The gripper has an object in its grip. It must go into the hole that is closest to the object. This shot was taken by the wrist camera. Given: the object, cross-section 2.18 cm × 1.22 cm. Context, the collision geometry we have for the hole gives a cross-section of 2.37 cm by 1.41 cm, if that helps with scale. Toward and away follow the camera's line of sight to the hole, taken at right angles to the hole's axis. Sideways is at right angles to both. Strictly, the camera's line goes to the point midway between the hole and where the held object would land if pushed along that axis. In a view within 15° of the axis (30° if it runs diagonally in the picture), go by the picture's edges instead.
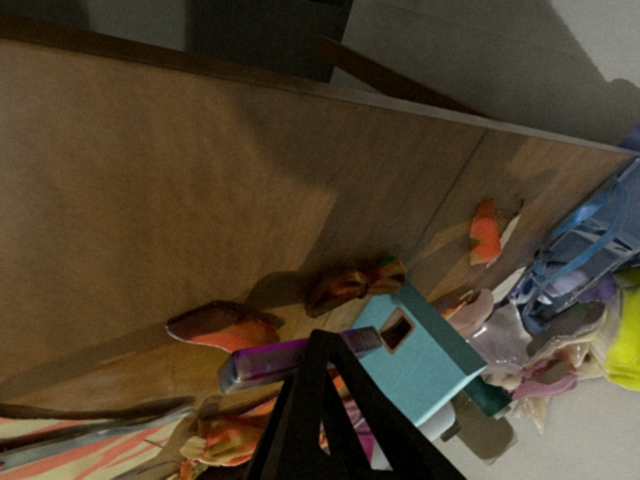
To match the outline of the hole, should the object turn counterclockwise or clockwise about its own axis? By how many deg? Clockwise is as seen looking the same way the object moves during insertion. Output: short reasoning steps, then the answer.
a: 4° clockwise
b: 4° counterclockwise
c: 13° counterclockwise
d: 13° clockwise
Across its leading end, its midline runs from (363, 332) to (373, 353)
Matched to the hole, that would run from (362, 334) to (374, 352)
So it's rolled about 13° clockwise
Answer: c

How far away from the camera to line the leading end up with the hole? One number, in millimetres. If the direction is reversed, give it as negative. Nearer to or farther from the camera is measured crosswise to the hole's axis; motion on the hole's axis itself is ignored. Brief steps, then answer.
Leading end at (368, 342), hole at (394, 330)
Gap along the axis ≈ 29.7 mm
Pushed straight in, it lands at (399, 334)
Its miss has a component of 3.5 px toward the camera
Scale that way ≈ 1.27 px/mm
Offset = 3.5 / 1.27 = 2.8 mm
Answer: 2.8

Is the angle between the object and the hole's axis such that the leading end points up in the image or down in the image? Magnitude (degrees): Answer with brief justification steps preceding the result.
Leading end at (368, 342)
50 mm back along its center line: (294, 359)
If it were straight, that would be at (295, 363)
The difference has a component of 4.2 px up in the image
At about 2.33 px/mm, that's 4.2 / 2.33 = 1.8 mm
Its back end leans asin(1.8 / 50) = 2° that way, so its leading end points down in the image
Answer: down, 2°

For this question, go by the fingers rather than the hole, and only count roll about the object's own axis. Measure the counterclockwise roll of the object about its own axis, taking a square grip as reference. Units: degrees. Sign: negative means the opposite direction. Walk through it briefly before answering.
Across its leading end, its midline runs from (363, 332) to (373, 353)
Square in the fingers, that would run from (362, 334) to (374, 352)
So it's rolled about 11° clockwise
Answer: -11

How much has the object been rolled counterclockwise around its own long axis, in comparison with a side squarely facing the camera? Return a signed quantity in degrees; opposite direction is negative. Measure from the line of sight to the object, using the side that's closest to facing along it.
16

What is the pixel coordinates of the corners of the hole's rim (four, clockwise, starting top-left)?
(397, 309), (412, 327), (392, 351), (378, 333)

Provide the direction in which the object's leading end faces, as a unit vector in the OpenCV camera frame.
[0.78, 0.06, 0.62]

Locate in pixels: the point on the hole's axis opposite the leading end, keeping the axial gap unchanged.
(363, 338)

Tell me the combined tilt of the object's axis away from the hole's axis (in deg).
2°
